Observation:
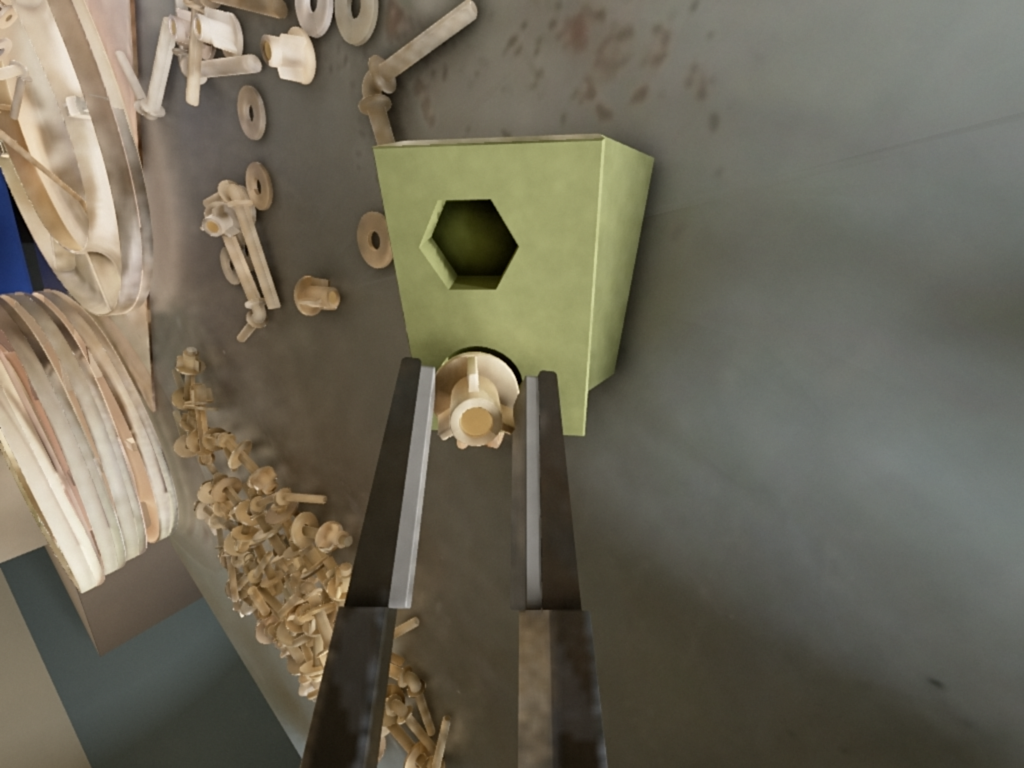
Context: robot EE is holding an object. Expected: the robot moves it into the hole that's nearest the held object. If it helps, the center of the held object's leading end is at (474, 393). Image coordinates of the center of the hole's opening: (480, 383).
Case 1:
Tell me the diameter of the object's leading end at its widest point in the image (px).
87 px
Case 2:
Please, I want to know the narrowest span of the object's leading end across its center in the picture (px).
81 px
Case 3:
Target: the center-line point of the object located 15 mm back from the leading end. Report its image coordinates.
(475, 416)
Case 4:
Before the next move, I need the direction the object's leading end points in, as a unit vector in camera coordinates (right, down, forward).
[-0.10, -0.35, 0.93]
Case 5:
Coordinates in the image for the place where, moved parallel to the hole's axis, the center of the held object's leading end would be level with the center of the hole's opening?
(480, 377)
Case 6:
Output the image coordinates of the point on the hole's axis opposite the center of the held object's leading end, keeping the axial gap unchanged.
(475, 400)
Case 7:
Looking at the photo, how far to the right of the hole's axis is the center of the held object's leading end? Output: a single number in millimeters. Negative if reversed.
-0.8
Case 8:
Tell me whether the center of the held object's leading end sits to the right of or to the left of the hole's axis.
Left
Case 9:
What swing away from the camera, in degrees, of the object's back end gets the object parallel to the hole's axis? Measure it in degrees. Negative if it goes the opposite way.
15
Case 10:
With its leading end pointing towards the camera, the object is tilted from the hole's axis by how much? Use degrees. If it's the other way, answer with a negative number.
-15
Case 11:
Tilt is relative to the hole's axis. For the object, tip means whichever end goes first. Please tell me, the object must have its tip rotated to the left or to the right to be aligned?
To the right.
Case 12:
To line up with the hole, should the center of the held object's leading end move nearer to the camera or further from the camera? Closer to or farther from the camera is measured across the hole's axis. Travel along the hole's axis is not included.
Further
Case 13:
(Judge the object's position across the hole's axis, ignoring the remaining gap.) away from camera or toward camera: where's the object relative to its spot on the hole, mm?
toward camera, 2.2 mm
